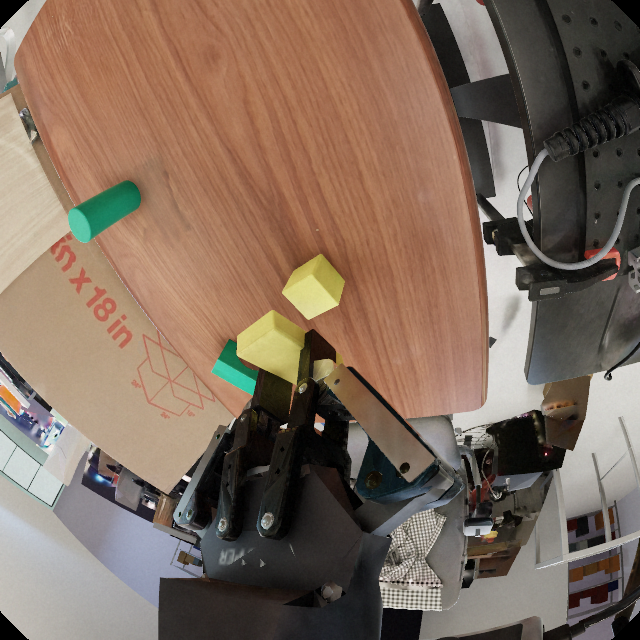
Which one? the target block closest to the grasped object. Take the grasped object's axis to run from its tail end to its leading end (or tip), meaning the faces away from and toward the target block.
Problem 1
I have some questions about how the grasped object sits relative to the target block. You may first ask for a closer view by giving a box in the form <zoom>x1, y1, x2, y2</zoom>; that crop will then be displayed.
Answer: <zoom>180, 250, 340, 410</zoom>
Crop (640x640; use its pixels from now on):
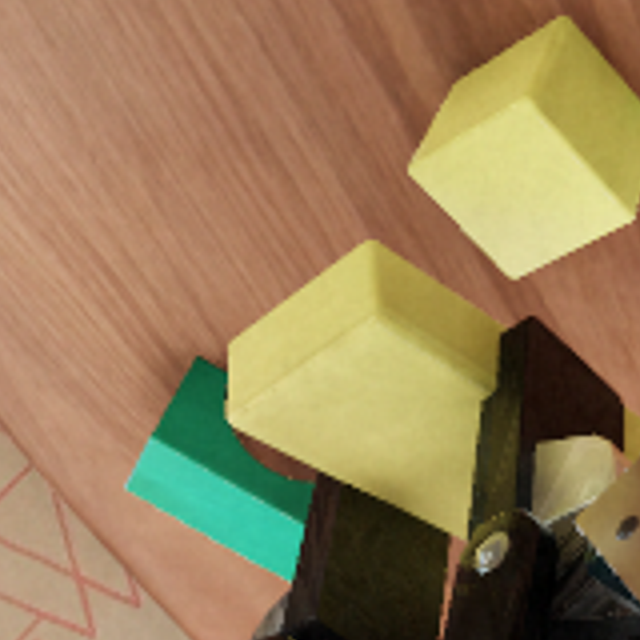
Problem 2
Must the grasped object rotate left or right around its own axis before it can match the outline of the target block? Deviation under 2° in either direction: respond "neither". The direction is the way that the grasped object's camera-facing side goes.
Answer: neither
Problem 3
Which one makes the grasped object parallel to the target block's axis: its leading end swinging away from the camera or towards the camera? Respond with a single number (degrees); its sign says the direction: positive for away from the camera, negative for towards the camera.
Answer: 0
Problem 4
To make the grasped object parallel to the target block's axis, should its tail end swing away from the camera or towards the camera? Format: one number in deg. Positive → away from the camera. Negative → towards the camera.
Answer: 0
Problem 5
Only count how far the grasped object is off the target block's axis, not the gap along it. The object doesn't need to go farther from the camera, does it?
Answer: No, it doesn't.
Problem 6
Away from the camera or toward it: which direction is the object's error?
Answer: Away from the camera.
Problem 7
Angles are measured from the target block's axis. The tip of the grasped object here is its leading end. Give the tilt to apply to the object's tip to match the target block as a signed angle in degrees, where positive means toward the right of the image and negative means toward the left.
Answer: +21°
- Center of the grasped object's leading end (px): (450, 383)
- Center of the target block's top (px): (518, 196)
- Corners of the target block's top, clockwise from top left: (402, 171), (527, 95), (637, 223), (510, 286)
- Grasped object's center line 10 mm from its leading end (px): (455, 440)
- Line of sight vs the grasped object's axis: 53°
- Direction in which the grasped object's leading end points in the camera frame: [-0.14, -0.74, 0.66]
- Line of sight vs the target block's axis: 39°
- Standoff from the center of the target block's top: 42 mm
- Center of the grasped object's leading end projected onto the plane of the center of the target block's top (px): (519, 208)
